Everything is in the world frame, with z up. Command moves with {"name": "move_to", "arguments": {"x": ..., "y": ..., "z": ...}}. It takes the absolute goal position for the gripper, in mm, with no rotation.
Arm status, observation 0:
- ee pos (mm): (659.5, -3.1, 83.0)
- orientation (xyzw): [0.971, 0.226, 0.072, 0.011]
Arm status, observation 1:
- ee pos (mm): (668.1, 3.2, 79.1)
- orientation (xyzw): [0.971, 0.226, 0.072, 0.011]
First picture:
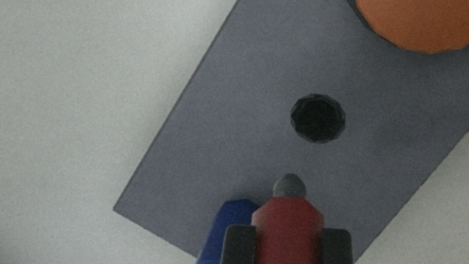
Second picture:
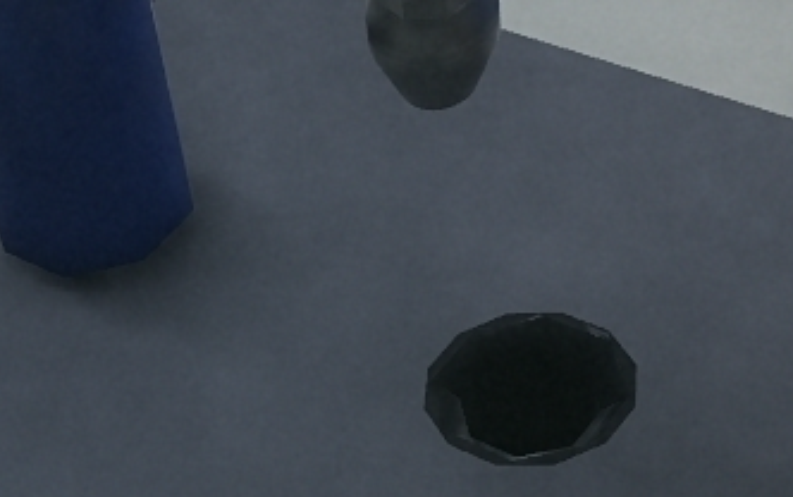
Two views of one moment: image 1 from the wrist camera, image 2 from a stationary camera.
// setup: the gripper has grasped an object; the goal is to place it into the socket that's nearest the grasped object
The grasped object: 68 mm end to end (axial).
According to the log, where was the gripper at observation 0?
(659.5, -3.1, 83.0)

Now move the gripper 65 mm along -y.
{"name": "move_to", "arguments": {"x": 668.1, "y": -61.8, "z": 79.1}}

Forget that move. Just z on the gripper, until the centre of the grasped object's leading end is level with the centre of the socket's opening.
{"name": "move_to", "arguments": {"x": 668.1, "y": 3.2, "z": 56.0}}
